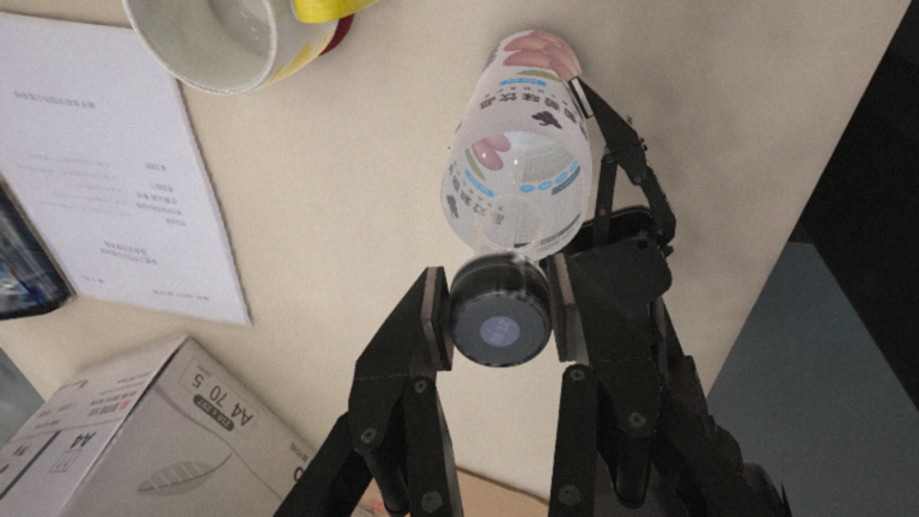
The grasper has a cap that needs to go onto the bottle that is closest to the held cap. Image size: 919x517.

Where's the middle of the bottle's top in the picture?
(505, 252)
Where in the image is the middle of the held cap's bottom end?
(499, 291)
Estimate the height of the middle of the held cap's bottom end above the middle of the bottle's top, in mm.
27.3 mm
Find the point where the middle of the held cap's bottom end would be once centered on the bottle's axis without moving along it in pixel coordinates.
(498, 303)
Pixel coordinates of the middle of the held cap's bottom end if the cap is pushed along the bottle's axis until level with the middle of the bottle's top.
(506, 241)
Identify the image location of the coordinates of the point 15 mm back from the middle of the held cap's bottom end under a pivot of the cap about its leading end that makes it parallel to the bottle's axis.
(494, 325)
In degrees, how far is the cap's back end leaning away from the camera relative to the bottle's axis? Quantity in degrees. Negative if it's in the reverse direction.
-7.8
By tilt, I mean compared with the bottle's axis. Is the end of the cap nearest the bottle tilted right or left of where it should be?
left
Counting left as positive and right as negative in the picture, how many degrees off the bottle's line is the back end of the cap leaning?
-5.9°
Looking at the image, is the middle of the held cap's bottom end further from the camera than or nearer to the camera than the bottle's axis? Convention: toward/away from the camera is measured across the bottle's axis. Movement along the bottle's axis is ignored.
Nearer
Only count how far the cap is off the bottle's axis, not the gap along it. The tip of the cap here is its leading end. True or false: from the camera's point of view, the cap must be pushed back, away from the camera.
True
